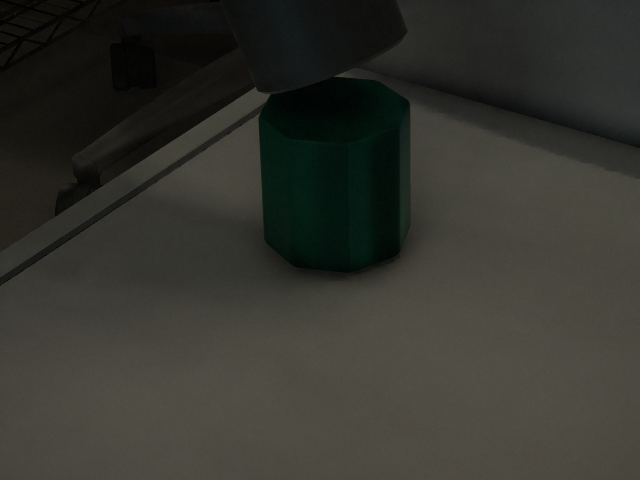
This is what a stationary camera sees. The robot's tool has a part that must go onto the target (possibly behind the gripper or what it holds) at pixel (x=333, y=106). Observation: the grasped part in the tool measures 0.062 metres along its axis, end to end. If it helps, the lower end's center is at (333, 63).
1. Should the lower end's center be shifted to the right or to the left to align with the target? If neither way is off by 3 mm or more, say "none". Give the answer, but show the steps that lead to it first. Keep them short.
Lower end at (333, 63), target at (333, 106)
Gap along the axis ≈ 13.0 mm
Pushed straight on, it lands at (334, 106)
Its miss has a component of 0.5 px to the right
Scale that way ≈ 3.71 px/mm
Offset = 0.5 / 3.71 = 0.1 mm
=> none
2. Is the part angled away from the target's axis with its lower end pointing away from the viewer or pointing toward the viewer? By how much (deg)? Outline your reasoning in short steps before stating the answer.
If it were straight, the part would be seen about 64° from end-on
It's seen about 81° from end-on
Its tail end leans 81 - 64 = 17° away from the viewer, so its lower end points toward the viewer
=> 17 degrees toward
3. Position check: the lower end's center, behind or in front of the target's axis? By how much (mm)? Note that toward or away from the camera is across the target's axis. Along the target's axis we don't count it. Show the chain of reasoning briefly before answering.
Lower end at (333, 63), target at (333, 106)
Gap along the axis ≈ 13.0 mm
Pushed straight on, it lands at (334, 106)
Its miss has a component of 0.2 px away from the viewer
Scale that way ≈ 1.71 px/mm
Offset = 0.2 / 1.71 = 0.1 mm
=> 0.1 mm behind
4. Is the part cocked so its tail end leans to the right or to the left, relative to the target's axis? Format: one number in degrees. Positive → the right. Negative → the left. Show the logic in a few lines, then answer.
Lower end at (333, 63)
10 mm back along its center line: (319, 28)
If it were straight, that would be at (332, 28)
The difference has a component of 13.0 px to the left
At about 3.79 px/mm, that's 13.0 / 3.79 = 3.4 mm
Its tail end leans asin(3.4 / 10) = 20° that way, so its lower end points to the right
=> -20
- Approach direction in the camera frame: [0.03, 0.86, 0.52]
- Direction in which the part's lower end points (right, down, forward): [0.37, 0.90, 0.24]
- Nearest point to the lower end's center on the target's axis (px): (332, 63)
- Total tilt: 26 degrees
